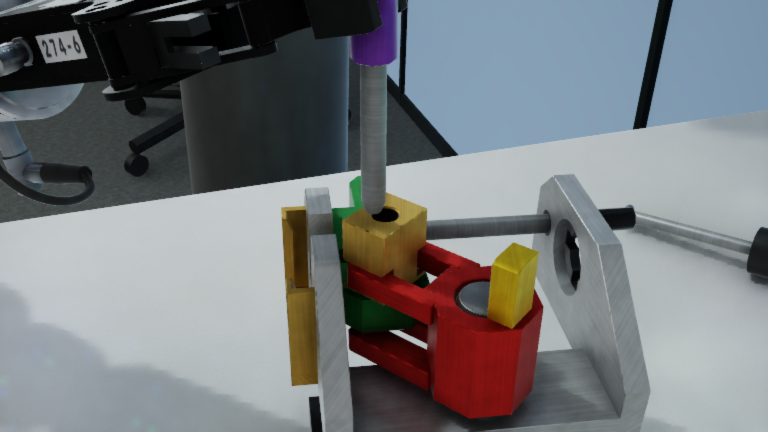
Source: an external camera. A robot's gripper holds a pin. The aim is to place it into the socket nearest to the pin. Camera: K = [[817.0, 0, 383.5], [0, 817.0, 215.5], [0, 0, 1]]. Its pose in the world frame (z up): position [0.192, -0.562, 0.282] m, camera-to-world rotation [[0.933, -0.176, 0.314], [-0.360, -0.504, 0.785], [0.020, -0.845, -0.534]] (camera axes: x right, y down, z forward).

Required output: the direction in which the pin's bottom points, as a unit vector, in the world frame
[0.01, -0.02, -1.00]

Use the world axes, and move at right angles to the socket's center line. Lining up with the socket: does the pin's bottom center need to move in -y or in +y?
+y

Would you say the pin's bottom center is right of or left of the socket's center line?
Left

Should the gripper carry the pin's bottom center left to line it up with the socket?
No

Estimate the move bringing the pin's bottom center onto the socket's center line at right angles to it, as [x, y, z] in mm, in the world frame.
[5.6, 3.8, 0.0]

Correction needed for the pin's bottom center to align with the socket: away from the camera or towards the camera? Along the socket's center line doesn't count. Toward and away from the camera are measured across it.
Away

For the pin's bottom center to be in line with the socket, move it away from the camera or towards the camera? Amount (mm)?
5.6 mm away

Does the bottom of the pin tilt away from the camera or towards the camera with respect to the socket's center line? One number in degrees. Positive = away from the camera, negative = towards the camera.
-1

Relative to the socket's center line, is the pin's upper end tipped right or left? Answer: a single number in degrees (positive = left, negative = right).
1
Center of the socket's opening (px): [385, 214]
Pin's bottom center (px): [373, 210]
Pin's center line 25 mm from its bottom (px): [373, 141]
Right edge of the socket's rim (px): [398, 214]
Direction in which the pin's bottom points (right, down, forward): [-0.01, 0.86, 0.52]
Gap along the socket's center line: 4.8 mm
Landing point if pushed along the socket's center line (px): [373, 223]
